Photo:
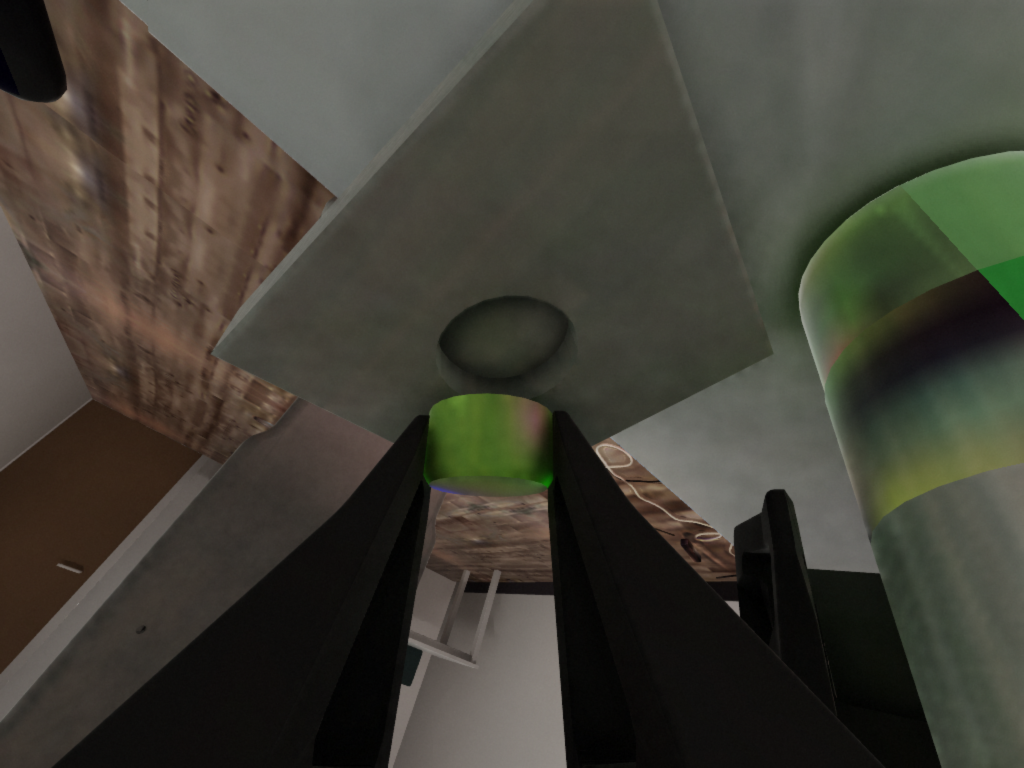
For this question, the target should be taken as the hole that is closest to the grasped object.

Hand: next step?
Tilt the grasped object's tail end 10 degrees right and 18 degrees closer to the camera, pivoting on its leading end. Move the grasped object 6.2 mm right and 11.8 mm closer to the camera. Then push it straight in.
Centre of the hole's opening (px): x=508, y=357
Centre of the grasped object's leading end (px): x=491, y=417
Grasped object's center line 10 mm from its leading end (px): x=489, y=457
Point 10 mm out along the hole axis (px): x=513, y=386
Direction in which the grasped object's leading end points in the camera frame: [0.02, -0.91, 0.42]
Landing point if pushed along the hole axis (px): x=488, y=393
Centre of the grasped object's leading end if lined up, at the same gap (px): x=512, y=381
